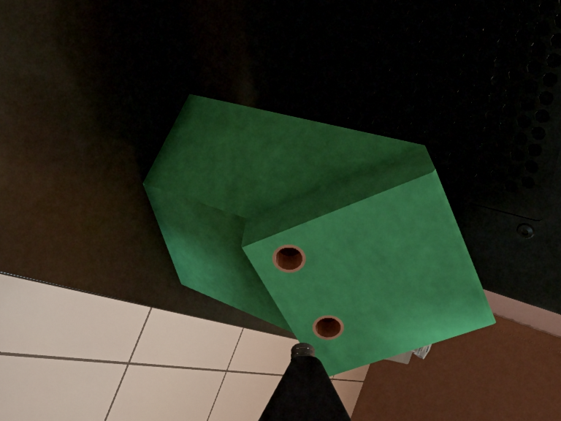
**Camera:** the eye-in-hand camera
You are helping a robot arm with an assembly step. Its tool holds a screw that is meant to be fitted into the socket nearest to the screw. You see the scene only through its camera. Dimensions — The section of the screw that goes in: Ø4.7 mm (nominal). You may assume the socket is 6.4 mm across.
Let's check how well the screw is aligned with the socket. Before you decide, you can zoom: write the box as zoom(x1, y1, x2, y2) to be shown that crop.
zoom(230, 220, 390, 380)
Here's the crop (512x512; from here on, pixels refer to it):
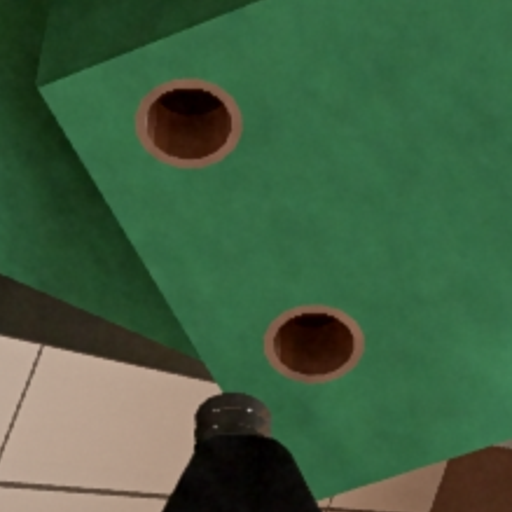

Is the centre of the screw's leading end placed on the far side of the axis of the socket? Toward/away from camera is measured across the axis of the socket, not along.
yes

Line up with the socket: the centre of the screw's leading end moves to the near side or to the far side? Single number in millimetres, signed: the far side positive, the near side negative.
-2.0

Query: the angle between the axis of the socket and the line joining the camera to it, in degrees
33.8°

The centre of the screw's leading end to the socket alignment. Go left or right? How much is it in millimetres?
left, 3.7 mm

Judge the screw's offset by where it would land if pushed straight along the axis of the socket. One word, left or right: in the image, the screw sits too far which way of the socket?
right

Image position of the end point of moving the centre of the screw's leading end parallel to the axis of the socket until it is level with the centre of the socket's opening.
(236, 148)

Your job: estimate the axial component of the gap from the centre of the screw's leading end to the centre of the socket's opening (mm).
28.6 mm

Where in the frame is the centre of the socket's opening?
(188, 124)

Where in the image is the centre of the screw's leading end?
(233, 412)

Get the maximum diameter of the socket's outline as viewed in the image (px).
87 px

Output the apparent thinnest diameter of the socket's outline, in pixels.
72 px

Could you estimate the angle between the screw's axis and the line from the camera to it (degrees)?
45.9°

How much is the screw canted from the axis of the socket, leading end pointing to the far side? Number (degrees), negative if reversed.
-3.5
